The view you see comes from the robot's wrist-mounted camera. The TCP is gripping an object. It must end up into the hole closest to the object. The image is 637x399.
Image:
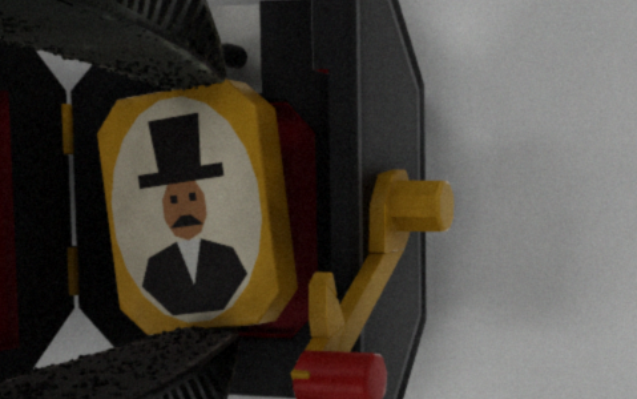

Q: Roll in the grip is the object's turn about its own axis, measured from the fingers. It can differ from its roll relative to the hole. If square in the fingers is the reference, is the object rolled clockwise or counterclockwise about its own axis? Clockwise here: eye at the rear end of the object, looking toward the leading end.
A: Counterclockwise
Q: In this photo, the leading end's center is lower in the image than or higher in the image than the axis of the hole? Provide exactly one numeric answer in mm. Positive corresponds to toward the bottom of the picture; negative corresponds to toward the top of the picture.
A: -2.4
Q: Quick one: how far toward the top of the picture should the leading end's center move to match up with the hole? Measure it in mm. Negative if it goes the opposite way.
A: -2.4
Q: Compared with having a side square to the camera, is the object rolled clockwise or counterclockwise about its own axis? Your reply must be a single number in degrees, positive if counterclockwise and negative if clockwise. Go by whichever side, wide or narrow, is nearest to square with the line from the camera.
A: 7
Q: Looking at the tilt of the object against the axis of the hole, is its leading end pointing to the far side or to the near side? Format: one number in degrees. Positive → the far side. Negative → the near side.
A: -4
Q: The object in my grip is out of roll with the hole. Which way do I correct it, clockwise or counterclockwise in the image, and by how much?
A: Clockwise, by 8°.
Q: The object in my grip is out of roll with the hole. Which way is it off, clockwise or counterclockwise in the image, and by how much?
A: Counterclockwise, by 8°.
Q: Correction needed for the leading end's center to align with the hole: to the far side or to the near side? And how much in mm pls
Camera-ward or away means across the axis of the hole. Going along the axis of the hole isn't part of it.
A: Far side, 0.5 mm
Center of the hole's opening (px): (228, 220)
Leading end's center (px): (207, 210)
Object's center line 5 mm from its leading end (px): (191, 210)
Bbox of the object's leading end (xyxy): [116, 78, 303, 334]
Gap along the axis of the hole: 8.2 mm
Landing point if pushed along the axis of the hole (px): (230, 209)
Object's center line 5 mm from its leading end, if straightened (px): (193, 210)
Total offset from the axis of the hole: 2.4 mm
